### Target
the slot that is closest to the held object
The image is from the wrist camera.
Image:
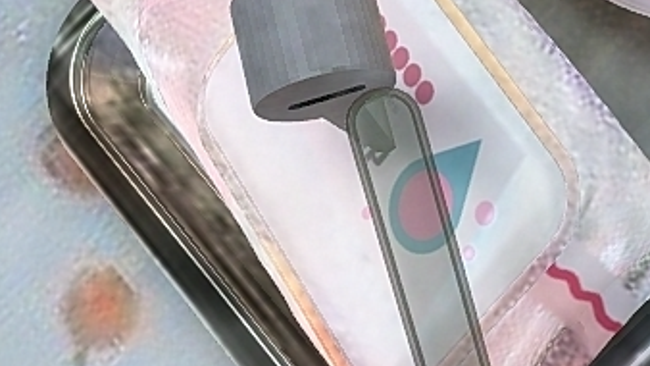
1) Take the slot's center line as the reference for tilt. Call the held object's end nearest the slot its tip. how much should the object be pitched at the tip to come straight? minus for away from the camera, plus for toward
-10°

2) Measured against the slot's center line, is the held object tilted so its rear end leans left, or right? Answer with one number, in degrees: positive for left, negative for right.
-1

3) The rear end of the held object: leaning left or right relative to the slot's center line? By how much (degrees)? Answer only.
1° right

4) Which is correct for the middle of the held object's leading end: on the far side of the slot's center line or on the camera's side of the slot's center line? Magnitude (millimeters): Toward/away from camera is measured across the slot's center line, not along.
0.6 mm to the camera's side

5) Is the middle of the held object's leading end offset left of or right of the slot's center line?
right

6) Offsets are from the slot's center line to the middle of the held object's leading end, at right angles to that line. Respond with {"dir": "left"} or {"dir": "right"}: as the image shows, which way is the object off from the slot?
{"dir": "right"}

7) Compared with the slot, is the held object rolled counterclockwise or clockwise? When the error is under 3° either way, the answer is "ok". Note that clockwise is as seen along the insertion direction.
clockwise

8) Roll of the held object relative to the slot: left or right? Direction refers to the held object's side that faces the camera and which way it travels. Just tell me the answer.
right
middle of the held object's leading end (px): (374, 88)
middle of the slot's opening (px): (326, 97)
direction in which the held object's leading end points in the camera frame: [-0.27, -0.96, -0.01]

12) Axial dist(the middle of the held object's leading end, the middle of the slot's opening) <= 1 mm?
yes
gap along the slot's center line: 0.5 mm
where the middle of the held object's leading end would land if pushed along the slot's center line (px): (373, 85)
